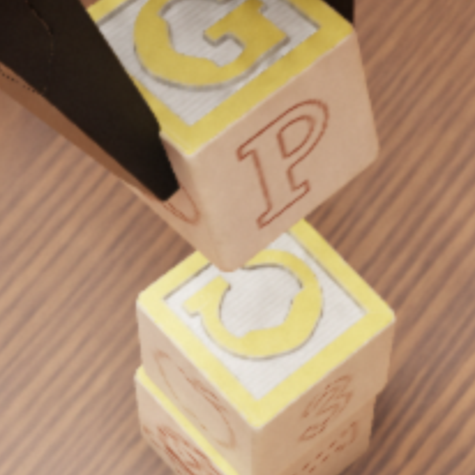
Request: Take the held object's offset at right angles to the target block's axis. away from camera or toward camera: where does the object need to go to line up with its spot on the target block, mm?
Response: toward camera, 9.1 mm
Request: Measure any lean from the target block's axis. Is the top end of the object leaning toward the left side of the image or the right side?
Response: Left side
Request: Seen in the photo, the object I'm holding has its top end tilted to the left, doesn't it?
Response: Yes
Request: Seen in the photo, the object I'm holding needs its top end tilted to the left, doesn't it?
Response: No
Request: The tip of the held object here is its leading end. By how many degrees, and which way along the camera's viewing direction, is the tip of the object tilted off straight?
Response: 8° toward the camera
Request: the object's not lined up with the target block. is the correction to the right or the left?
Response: to the right
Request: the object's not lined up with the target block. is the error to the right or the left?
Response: to the left
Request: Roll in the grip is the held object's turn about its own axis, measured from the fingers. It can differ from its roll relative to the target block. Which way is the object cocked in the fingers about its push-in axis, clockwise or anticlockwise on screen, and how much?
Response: clockwise, 5°
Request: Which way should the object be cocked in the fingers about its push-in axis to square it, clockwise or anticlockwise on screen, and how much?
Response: anticlockwise, 5°
